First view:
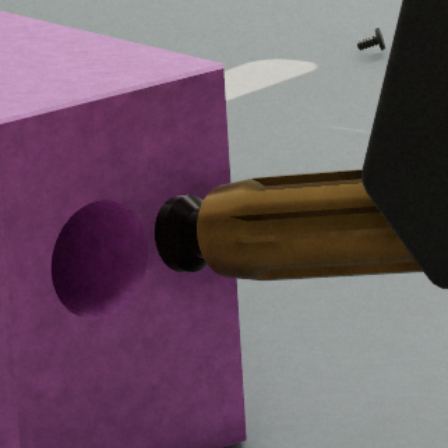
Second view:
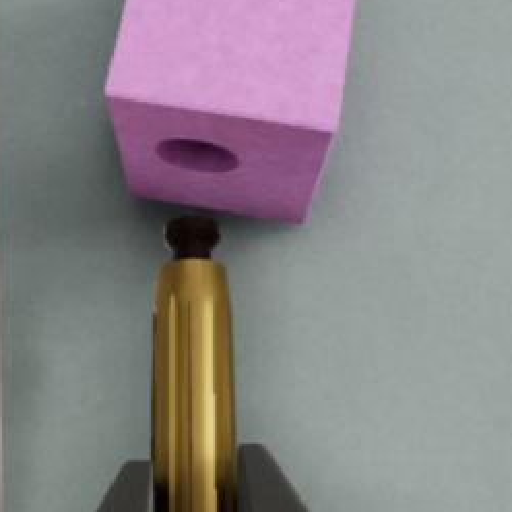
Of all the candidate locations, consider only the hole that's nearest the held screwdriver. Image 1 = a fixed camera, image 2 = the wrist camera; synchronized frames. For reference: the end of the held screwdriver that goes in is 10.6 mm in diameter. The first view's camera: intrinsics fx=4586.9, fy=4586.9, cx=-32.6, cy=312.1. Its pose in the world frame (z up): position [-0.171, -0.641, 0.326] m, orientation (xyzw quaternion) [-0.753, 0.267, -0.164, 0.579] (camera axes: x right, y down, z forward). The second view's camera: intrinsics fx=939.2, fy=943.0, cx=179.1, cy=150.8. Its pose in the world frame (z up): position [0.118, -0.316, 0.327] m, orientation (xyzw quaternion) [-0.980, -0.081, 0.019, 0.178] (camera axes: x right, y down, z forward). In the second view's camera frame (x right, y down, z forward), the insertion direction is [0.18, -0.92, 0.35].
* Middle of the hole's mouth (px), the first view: (100, 259)
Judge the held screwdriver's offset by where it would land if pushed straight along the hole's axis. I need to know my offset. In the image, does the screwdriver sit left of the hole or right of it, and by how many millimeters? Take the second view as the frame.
Right of it, 1.1 mm
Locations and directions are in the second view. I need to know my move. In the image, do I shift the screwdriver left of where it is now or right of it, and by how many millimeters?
Left of it, 1.1 mm
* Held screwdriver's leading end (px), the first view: (178, 234)
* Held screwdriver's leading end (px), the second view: (191, 227)
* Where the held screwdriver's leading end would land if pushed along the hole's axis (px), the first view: (107, 213)
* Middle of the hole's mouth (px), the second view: (197, 156)
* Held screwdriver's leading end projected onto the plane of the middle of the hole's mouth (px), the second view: (206, 146)
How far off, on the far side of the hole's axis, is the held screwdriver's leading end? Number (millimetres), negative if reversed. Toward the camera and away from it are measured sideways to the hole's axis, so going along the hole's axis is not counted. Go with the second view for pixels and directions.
-4.8
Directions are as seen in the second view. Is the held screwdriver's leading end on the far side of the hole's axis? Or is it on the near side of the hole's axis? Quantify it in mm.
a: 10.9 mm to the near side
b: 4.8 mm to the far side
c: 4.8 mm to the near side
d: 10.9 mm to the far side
c
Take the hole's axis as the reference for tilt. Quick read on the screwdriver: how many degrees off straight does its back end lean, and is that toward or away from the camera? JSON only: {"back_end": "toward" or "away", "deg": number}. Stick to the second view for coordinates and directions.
{"back_end": "toward", "deg": 12}
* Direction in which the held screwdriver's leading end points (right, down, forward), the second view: [0.00, -0.85, 0.52]
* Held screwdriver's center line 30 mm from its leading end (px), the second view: (194, 448)
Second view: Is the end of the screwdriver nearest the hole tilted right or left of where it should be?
left
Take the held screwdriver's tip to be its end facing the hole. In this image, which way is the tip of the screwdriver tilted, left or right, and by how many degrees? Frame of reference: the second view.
Left, 10 degrees
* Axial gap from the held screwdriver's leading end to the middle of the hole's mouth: 12.2 mm
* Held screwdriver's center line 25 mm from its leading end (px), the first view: (361, 222)
